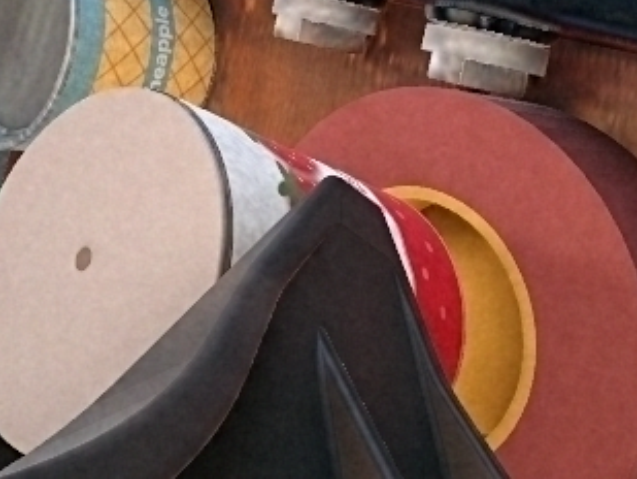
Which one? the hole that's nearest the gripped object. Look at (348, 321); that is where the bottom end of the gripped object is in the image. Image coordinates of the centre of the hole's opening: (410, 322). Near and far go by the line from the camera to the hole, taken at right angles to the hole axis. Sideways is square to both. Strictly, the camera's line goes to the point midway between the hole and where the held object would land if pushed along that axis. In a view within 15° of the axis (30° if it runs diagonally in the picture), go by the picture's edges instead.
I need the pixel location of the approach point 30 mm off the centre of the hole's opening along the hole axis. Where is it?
(316, 340)

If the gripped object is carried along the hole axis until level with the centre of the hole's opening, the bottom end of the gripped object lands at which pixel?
(436, 306)

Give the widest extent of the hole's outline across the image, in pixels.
263 px

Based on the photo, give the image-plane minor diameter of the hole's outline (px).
202 px

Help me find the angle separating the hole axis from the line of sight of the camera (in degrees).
33.9 deg

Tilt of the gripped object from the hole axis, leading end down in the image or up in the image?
down

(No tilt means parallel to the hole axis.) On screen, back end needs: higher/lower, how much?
Lower, 11.6°

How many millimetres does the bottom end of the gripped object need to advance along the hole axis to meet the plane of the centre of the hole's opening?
29 mm

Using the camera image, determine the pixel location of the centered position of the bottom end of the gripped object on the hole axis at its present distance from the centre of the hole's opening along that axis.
(321, 340)

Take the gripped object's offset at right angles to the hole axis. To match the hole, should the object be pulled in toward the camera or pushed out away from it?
Pushed out

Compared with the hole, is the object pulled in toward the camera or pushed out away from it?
Pulled in

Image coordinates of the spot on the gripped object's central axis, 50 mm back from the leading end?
(146, 273)

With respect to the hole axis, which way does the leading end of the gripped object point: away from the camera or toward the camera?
away

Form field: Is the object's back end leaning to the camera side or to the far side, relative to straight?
The back end leans 6.7° to the camera side.

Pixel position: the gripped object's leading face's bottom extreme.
(360, 471)

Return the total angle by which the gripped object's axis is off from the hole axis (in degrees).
13.3 deg
